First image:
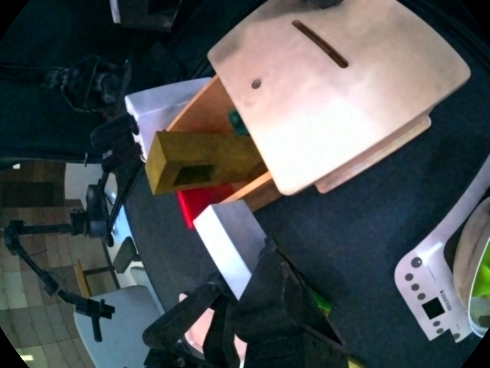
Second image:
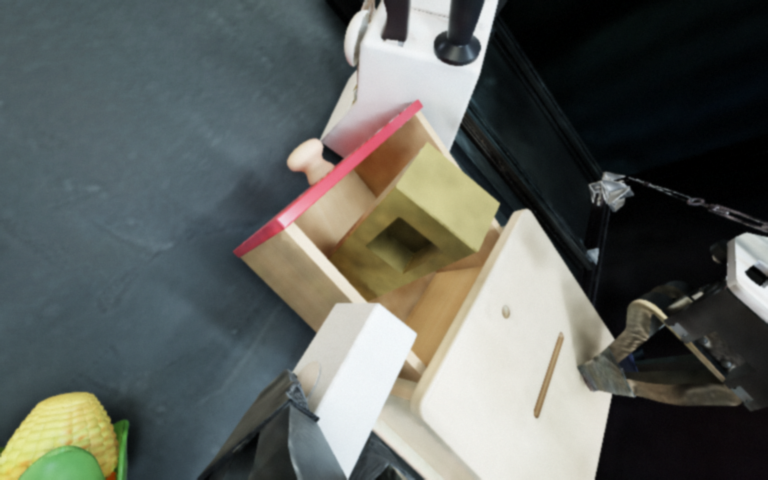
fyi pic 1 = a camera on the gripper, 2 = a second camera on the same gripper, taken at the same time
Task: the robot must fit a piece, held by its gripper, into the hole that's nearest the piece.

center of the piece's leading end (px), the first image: x=219, y=209
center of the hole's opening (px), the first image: x=199, y=174
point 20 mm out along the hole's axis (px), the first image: x=209, y=196
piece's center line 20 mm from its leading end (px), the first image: x=233, y=234
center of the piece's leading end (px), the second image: x=373, y=316
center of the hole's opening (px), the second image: x=400, y=248
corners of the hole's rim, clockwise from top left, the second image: x=365, y=246, x=399, y=216, x=444, y=252, x=402, y=274
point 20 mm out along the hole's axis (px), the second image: x=379, y=283
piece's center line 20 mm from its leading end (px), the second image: x=348, y=361
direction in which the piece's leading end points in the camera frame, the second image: [0.47, -0.76, 0.45]
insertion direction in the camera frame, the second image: [0.48, -0.73, 0.50]
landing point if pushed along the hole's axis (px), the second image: x=410, y=254
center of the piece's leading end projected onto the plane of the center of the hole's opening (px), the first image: x=200, y=170
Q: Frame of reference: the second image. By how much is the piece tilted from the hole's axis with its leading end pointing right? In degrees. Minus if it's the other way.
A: -1
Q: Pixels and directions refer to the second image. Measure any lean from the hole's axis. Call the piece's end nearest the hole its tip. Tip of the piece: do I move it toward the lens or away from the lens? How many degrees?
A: Away from the lens, 3°
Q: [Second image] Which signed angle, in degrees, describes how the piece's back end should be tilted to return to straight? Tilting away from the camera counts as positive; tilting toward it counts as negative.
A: -3°
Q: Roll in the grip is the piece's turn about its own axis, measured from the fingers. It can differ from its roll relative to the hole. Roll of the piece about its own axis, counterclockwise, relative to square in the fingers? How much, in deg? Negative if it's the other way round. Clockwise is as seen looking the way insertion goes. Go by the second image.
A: 9
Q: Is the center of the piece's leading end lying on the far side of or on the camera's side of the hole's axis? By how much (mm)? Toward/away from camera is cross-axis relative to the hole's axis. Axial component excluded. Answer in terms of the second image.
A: 0 mm
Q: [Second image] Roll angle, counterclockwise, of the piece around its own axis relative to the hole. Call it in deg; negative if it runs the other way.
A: -12
